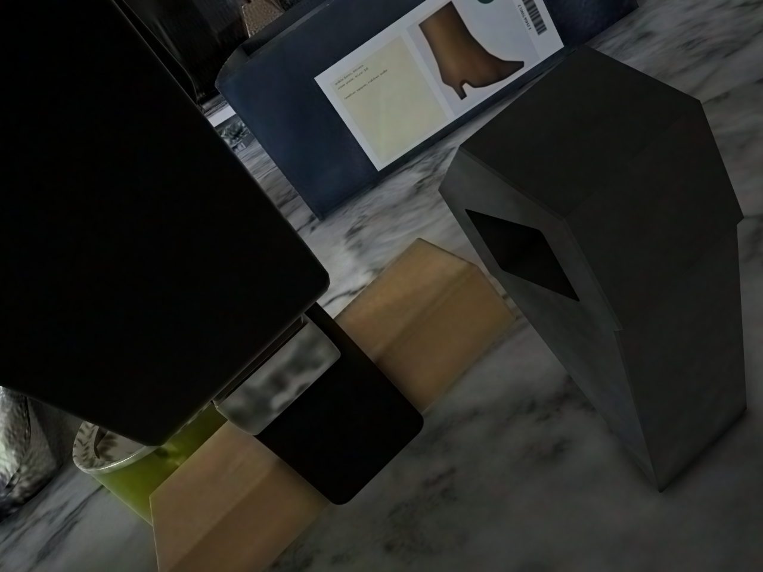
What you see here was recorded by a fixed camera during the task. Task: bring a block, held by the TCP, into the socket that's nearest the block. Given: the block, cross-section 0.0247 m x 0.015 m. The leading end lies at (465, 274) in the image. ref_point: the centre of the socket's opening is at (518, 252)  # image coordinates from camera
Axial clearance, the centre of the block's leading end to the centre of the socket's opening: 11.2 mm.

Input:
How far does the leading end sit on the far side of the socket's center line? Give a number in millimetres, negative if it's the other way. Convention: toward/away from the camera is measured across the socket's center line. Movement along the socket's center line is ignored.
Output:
0.1
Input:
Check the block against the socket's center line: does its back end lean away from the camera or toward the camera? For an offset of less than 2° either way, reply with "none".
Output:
Away
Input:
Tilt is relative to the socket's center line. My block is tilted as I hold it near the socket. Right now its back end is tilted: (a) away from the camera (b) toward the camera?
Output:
a
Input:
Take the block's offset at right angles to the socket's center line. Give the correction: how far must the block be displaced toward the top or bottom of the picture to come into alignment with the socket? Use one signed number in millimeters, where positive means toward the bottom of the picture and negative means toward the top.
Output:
+3.6 mm
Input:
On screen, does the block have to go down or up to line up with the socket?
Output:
Down
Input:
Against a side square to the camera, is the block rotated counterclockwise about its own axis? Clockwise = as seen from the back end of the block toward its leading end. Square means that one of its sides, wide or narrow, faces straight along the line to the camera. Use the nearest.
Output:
No
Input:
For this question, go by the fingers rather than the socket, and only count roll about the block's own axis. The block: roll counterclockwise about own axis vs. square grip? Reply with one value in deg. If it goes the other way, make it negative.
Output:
1
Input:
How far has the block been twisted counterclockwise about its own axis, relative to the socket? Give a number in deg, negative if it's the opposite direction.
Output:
-1
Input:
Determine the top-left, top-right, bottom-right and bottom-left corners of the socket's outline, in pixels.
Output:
(463, 208), (540, 230), (581, 302), (501, 269)
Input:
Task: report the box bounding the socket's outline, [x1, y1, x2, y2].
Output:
[463, 208, 581, 302]
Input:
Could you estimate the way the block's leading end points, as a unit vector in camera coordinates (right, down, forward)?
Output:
[0.72, -0.69, 0.10]
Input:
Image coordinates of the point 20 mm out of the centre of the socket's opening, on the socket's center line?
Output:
(444, 316)
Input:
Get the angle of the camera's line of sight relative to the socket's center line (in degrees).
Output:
71
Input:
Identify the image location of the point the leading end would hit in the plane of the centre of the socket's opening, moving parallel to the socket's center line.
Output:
(506, 239)
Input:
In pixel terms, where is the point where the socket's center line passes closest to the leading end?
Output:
(477, 288)
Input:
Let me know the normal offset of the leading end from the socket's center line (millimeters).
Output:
3.6
